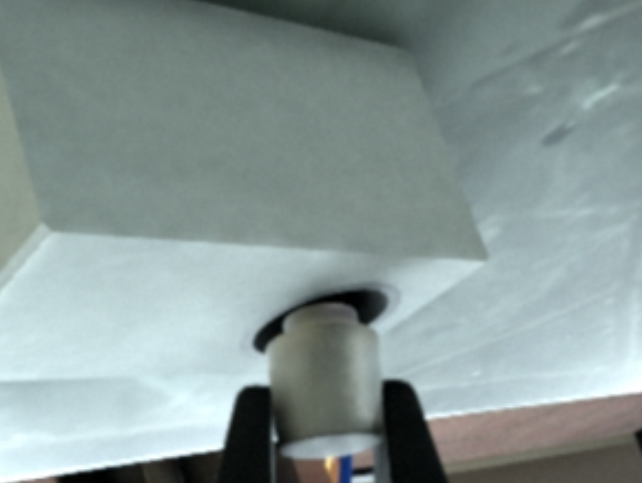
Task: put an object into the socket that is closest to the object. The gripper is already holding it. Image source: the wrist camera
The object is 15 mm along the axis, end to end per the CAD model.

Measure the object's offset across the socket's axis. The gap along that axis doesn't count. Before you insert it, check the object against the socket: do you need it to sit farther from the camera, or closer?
Farther
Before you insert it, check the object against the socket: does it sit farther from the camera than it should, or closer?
Closer
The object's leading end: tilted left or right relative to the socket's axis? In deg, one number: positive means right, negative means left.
11
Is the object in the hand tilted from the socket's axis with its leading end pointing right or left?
right
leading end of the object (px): [319, 315]
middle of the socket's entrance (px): [320, 323]
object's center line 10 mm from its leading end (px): [330, 403]
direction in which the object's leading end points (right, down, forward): [-0.11, -0.96, 0.26]
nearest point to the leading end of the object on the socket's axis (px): [324, 334]
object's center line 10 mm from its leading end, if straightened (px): [348, 399]
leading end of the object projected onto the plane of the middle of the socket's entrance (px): [316, 304]
